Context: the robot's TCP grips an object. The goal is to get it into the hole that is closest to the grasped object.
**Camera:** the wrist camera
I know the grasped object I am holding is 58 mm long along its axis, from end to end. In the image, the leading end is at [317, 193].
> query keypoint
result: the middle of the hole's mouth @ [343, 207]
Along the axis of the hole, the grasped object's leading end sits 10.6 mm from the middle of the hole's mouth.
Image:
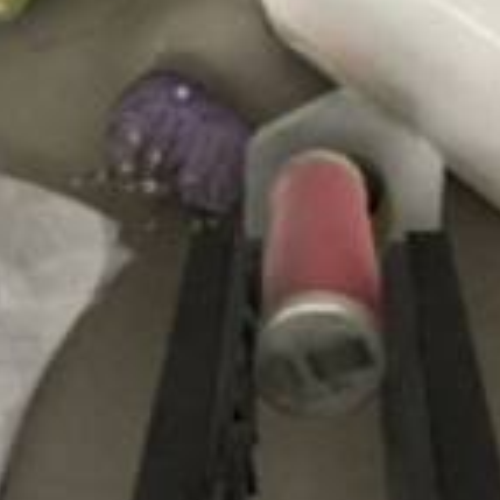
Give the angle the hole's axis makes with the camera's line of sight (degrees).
12°
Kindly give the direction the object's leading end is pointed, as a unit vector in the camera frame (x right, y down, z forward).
[-0.04, -0.33, 0.94]
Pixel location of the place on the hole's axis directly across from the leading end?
[344, 217]
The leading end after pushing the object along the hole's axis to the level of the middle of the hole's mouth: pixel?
[318, 184]
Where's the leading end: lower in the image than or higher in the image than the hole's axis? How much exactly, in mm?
higher, 5.5 mm
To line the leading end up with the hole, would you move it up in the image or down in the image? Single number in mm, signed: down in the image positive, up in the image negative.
5.5
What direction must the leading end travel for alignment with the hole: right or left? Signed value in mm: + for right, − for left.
5.9
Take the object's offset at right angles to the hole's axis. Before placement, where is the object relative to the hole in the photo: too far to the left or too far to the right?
It's too far to the left.
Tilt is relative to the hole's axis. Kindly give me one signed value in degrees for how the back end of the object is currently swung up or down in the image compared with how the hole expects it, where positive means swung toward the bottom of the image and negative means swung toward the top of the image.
+15°
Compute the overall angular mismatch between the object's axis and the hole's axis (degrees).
15°
